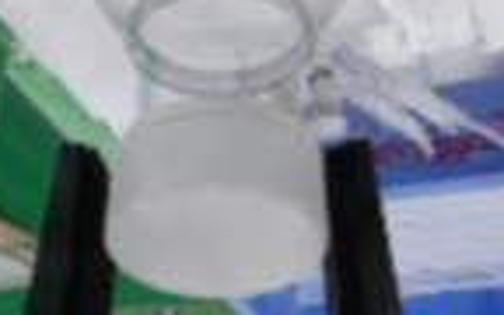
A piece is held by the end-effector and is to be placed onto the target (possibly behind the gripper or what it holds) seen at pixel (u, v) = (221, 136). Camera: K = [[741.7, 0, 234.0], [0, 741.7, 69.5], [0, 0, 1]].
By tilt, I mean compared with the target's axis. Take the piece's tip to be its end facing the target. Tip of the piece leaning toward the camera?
No
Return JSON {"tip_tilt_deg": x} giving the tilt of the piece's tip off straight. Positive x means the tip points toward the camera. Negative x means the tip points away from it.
{"tip_tilt_deg": -8}
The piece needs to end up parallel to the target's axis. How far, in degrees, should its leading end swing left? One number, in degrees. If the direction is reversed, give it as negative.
1
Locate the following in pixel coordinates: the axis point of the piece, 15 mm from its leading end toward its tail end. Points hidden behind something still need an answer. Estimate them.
(217, 232)
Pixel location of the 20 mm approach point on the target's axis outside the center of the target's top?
(221, 236)
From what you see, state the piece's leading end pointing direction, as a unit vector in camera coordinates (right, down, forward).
[0.00, -0.74, 0.68]
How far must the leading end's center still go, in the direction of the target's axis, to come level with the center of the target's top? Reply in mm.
5.4 mm
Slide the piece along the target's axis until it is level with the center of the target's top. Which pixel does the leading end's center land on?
(218, 136)
